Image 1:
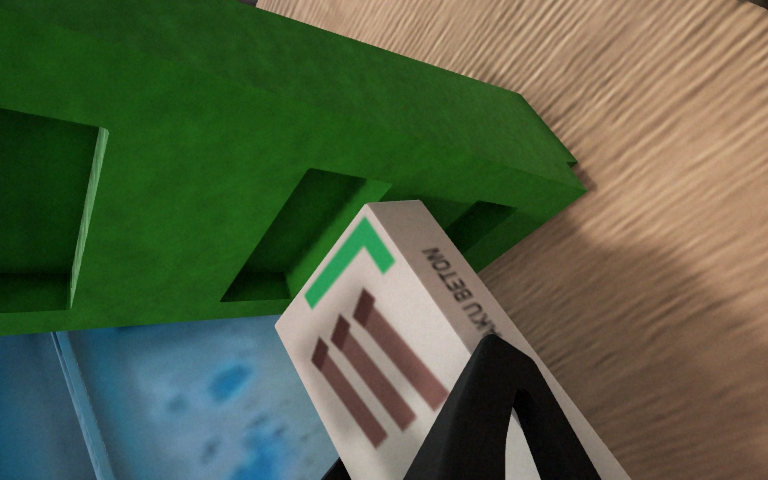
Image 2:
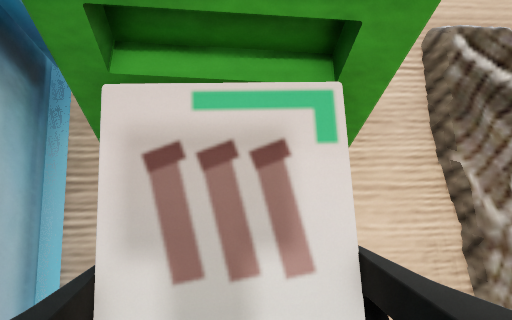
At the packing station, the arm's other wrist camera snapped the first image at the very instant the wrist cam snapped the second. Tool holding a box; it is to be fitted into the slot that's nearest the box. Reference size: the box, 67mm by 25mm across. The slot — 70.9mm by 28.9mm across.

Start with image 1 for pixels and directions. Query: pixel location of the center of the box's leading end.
(341, 266)

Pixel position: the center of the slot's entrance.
(298, 248)

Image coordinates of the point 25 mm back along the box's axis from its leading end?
(379, 328)

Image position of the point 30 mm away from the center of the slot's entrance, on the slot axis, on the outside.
(324, 333)

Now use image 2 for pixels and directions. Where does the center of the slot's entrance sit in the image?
(224, 49)

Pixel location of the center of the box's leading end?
(224, 98)

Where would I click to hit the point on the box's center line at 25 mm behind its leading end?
(227, 178)

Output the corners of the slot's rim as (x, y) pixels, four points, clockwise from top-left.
(81, 2), (363, 21), (335, 85), (108, 73)

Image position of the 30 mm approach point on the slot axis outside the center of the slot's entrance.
(220, 144)

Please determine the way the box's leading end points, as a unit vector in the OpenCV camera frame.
[-0.05, -0.97, 0.23]

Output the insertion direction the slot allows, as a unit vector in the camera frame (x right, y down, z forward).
[0.01, -0.91, 0.42]

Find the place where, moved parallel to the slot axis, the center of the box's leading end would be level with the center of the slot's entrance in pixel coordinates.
(225, 79)

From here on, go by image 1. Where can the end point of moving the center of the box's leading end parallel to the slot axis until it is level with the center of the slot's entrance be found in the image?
(335, 249)

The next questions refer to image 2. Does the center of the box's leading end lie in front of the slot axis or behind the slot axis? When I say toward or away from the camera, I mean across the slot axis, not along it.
behind

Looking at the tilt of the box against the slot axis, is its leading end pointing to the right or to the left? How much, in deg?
left, 4°

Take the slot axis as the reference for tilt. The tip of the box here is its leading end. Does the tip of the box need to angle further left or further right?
Further right

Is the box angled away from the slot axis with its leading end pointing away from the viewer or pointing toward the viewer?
toward

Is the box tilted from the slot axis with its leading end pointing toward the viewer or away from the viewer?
toward

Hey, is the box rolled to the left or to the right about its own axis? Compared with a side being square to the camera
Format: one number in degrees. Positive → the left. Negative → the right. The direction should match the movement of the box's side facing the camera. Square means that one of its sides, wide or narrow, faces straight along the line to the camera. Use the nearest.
-1

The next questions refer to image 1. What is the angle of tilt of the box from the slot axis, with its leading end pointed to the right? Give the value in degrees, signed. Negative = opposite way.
-11

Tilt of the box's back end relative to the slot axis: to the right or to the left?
right
